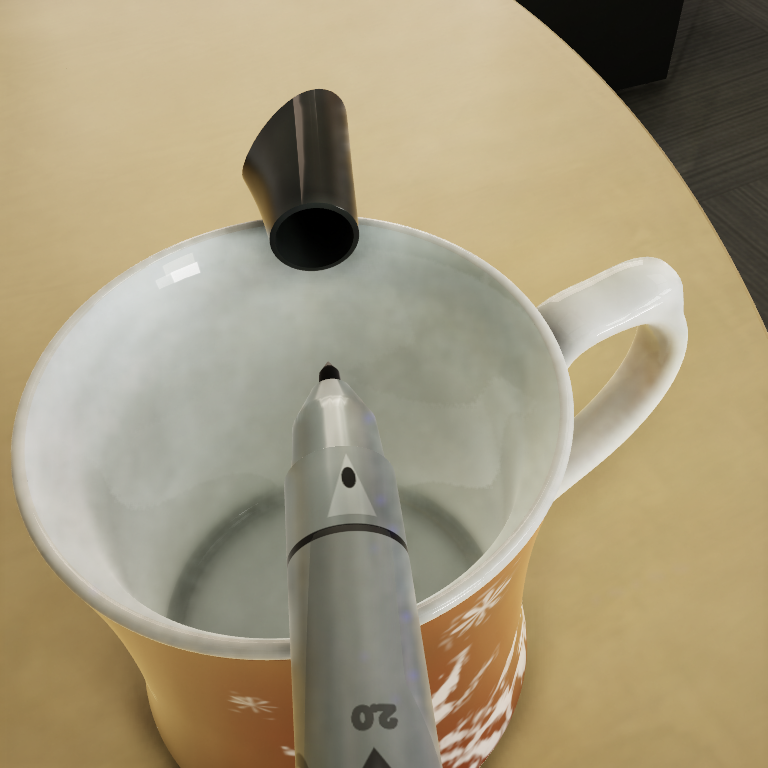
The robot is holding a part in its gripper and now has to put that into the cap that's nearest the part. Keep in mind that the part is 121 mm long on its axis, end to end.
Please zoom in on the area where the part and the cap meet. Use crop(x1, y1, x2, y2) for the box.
crop(120, 100, 550, 530)
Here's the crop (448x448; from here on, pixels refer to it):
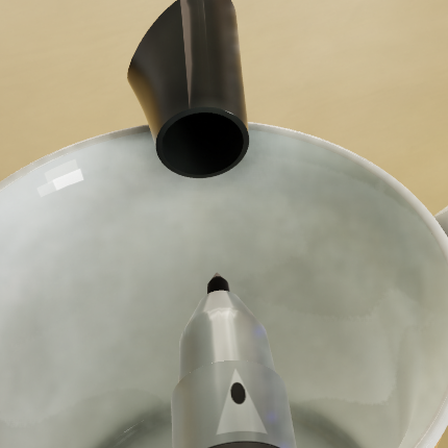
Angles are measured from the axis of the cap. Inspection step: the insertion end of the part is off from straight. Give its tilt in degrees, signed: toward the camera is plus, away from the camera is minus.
-5°
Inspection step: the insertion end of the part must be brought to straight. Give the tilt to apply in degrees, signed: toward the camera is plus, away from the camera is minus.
5°
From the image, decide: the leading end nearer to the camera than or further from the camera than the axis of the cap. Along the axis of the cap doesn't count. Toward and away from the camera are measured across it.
Nearer
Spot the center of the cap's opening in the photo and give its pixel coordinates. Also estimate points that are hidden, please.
(202, 144)
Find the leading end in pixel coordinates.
(216, 272)
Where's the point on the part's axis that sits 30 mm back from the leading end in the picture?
(233, 436)
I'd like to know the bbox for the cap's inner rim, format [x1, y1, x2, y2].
[161, 112, 243, 174]
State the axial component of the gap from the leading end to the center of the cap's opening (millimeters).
32.6 mm
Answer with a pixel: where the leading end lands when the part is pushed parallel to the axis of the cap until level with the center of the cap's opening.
(201, 128)
